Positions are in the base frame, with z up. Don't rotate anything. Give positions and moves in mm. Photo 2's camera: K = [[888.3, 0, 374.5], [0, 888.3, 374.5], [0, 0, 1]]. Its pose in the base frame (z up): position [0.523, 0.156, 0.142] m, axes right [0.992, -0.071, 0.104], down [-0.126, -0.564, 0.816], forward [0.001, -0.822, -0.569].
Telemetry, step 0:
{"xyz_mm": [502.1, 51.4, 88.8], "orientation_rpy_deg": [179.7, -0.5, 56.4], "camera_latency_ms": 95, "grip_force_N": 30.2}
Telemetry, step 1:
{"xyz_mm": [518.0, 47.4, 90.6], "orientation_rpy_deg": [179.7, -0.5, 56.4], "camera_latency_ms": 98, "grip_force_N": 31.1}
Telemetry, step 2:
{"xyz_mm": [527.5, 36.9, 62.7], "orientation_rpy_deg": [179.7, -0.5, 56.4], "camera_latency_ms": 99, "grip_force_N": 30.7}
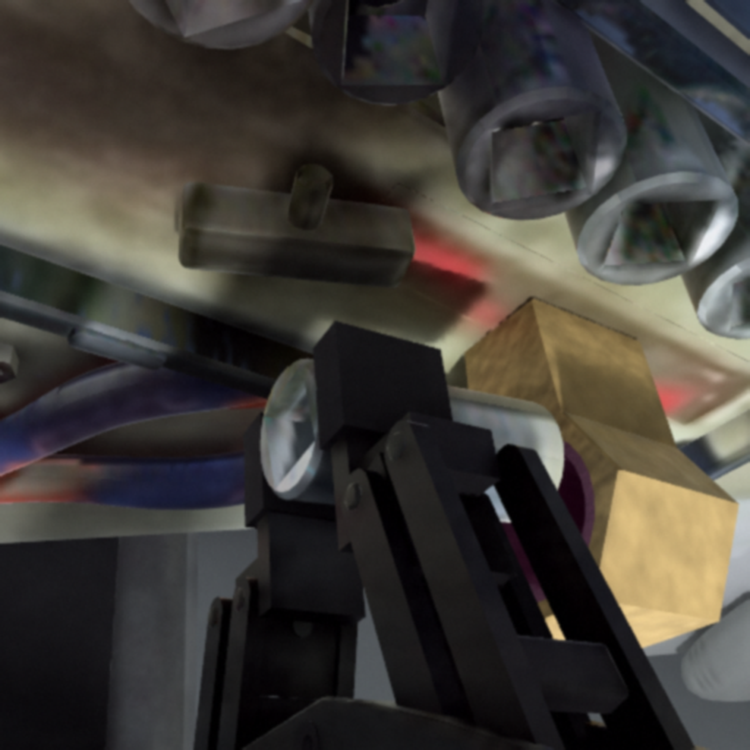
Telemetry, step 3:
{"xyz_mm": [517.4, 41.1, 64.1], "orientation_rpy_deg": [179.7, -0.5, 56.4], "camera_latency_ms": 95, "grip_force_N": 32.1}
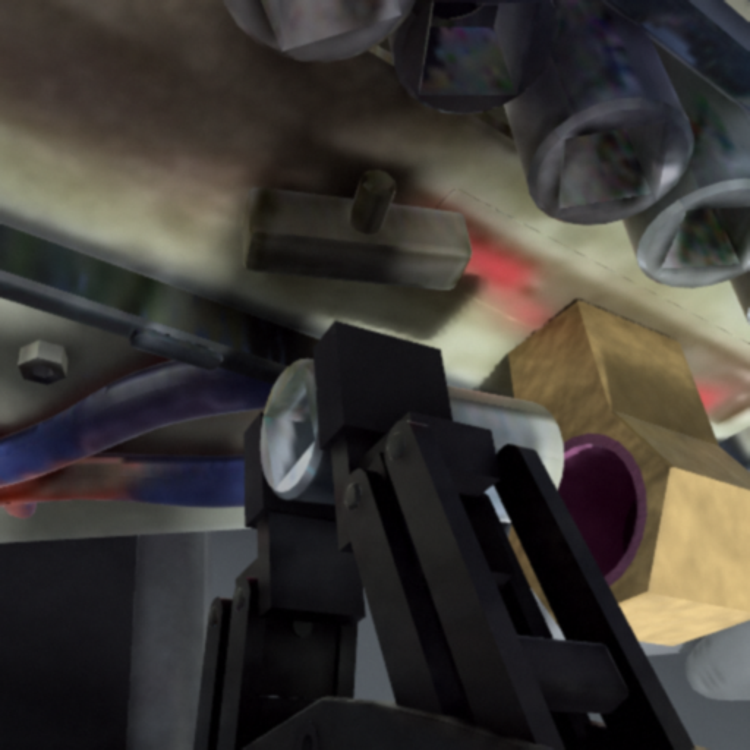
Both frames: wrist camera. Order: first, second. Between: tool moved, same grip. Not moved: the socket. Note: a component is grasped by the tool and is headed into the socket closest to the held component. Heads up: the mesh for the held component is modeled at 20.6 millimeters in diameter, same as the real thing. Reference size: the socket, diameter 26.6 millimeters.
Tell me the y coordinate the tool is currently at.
41.1
